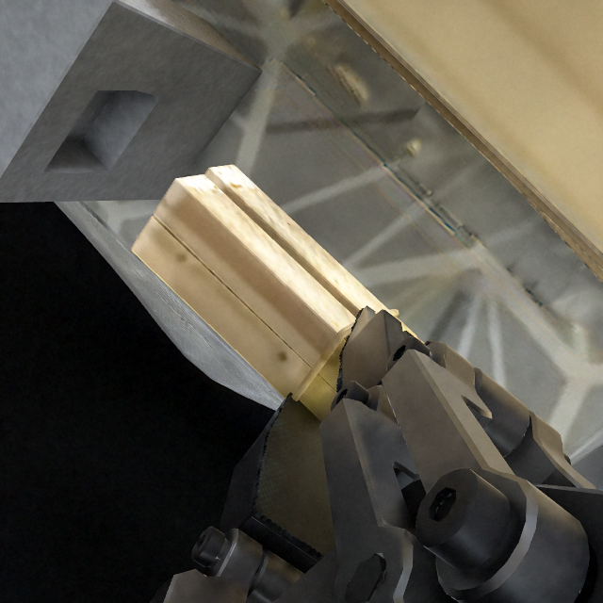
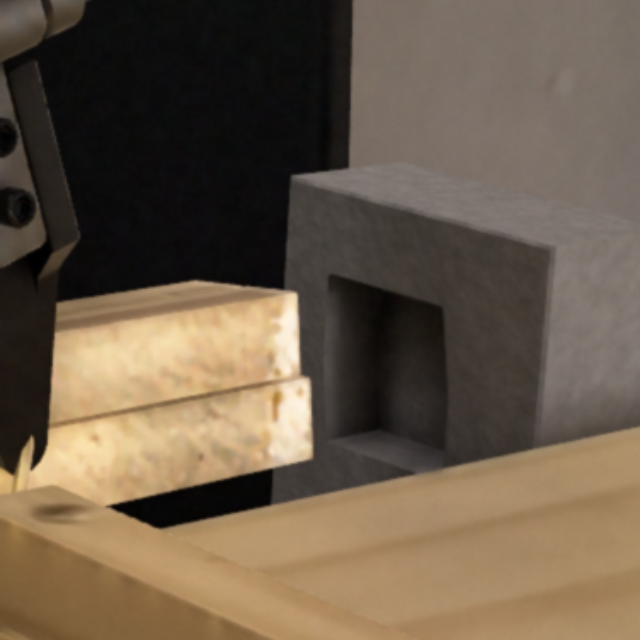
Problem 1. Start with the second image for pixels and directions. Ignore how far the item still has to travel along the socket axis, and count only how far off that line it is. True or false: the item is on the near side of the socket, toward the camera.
True
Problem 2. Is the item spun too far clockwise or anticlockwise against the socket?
anticlockwise
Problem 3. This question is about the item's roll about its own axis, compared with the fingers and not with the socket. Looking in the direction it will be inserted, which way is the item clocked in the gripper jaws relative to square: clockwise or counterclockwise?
Counterclockwise
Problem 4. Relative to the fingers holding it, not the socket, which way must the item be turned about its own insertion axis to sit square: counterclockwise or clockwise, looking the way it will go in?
Clockwise
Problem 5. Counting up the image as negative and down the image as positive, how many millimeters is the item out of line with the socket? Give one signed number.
-5.4 mm
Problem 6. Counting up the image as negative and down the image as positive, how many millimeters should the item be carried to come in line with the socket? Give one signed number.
+5.4 mm
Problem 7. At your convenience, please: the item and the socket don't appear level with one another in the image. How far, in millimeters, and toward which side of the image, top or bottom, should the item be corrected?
Toward the bottom, 5.4 mm
